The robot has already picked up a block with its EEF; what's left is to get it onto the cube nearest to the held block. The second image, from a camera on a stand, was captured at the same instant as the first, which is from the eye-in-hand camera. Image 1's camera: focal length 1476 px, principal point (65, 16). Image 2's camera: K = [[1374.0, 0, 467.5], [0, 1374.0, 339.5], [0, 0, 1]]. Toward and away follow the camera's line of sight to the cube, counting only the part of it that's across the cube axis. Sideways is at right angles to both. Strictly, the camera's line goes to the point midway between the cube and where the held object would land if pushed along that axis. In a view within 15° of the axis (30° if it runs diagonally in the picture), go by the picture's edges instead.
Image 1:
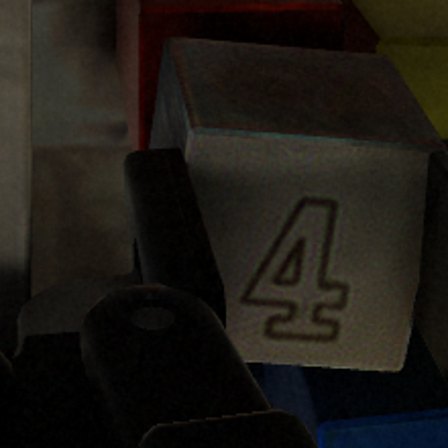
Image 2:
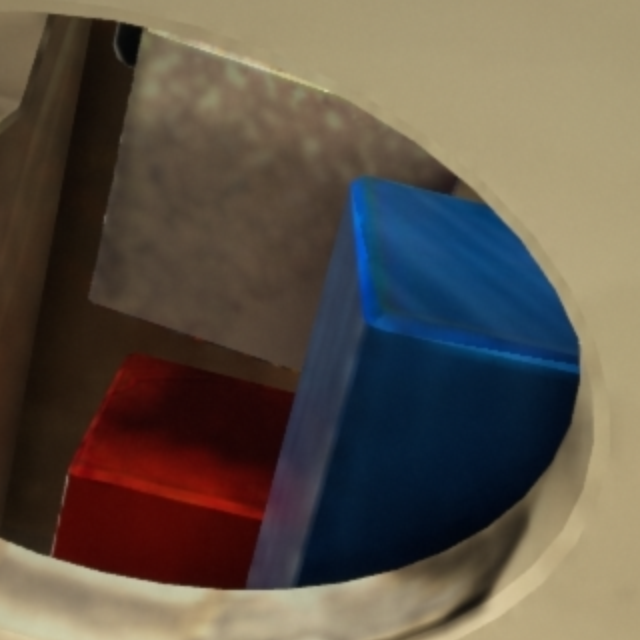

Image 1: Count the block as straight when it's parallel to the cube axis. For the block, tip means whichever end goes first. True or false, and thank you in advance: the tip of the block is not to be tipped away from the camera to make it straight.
False
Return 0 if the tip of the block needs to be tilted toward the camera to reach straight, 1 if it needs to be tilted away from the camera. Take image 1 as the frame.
1
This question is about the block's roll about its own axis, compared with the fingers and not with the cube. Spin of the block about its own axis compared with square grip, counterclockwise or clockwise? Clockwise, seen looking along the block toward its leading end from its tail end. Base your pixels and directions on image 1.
clockwise
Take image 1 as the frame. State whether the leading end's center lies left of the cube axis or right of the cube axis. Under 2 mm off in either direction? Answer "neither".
neither
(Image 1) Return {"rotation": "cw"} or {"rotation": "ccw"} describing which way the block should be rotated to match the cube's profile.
{"rotation": "ccw"}
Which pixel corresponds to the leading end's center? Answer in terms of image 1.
(260, 147)
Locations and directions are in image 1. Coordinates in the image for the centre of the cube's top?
(240, 103)
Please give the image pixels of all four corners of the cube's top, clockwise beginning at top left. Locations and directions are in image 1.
(138, 7), (347, 3), (338, 195), (138, 199)
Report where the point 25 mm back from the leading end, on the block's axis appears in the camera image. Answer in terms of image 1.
(297, 243)
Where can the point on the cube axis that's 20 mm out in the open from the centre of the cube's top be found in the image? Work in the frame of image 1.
(262, 158)
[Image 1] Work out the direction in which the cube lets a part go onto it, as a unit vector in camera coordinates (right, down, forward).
[-0.02, -0.29, 0.96]
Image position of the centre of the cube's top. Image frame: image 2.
(233, 434)
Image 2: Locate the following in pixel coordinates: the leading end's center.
(271, 295)
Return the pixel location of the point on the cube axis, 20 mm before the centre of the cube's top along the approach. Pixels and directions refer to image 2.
(276, 265)
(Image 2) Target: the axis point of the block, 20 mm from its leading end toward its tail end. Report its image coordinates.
(321, 115)
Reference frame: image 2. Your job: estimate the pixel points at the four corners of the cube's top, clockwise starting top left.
(127, 347), (370, 408), (357, 536), (65, 467)
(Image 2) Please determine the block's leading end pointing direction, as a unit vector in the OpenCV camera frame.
[-0.30, 0.85, 0.43]
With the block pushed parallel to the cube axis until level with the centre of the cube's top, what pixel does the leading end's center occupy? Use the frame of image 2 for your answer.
(236, 435)
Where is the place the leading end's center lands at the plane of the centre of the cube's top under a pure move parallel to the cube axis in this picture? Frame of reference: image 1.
(242, 102)
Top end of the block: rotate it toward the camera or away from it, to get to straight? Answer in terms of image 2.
Away
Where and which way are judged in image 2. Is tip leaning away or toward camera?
away
